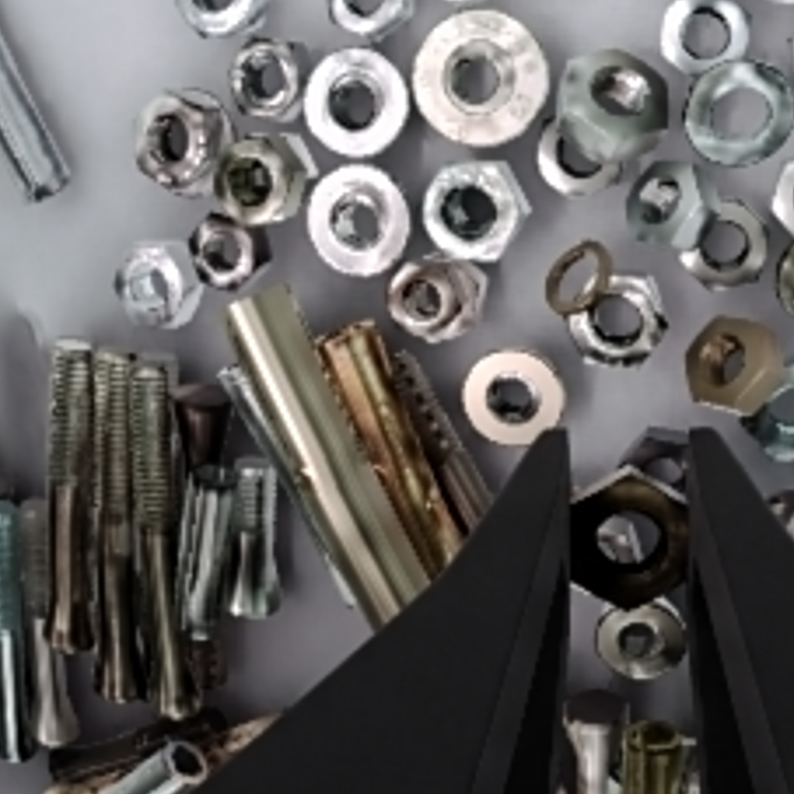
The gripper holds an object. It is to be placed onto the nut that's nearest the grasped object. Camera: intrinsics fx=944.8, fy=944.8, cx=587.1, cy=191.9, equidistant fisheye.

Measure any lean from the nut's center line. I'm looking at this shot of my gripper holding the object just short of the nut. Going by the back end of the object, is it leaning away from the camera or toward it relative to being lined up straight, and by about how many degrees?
Toward the camera, 14°

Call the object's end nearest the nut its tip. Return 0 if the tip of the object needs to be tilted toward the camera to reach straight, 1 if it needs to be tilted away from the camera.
0

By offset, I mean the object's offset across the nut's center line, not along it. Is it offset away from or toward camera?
Toward

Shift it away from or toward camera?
Away

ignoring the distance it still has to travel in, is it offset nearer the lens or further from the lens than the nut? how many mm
nearer the lens, 4.9 mm

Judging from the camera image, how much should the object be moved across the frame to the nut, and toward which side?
3.5 mm toward the right

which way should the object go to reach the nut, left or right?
right

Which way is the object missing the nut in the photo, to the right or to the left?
It's missing it to the left.
